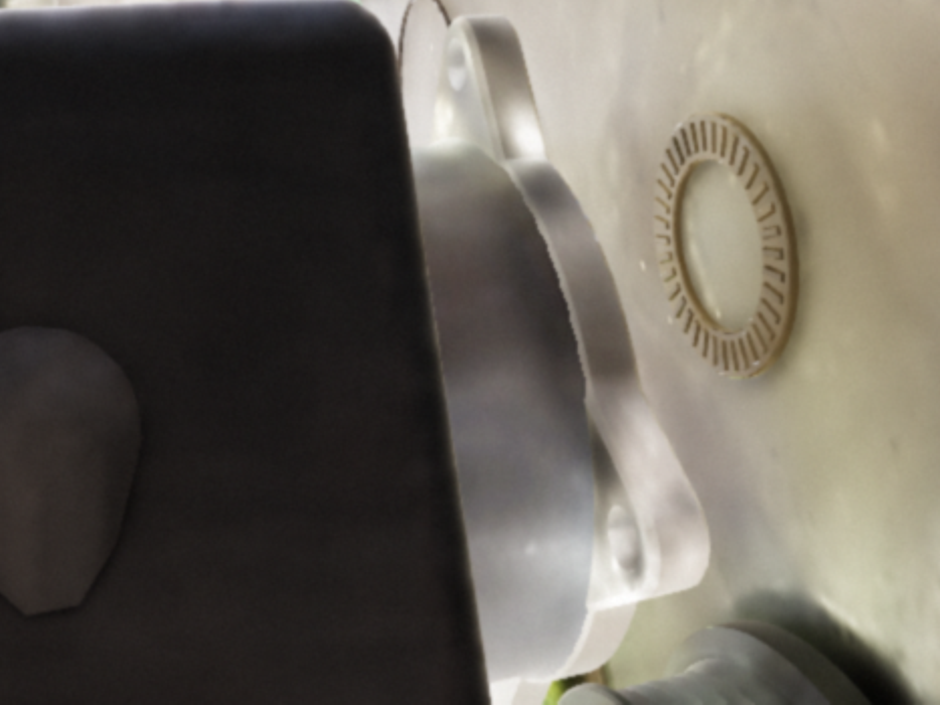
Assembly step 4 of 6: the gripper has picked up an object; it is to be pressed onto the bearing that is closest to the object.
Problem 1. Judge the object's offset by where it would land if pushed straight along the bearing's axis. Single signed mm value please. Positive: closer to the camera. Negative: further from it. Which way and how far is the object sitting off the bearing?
6.8

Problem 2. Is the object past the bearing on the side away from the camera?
No

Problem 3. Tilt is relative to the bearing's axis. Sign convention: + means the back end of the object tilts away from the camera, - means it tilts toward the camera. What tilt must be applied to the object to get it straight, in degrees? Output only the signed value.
+3

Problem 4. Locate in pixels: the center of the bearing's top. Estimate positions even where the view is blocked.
(710, 246)

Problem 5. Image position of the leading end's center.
(516, 385)

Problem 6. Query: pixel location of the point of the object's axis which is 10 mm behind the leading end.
(475, 391)

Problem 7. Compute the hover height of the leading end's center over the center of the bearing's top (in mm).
57.7 mm

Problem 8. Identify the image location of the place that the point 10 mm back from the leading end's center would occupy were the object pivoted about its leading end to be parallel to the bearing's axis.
(474, 392)

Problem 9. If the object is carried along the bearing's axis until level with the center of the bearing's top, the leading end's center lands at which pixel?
(743, 345)
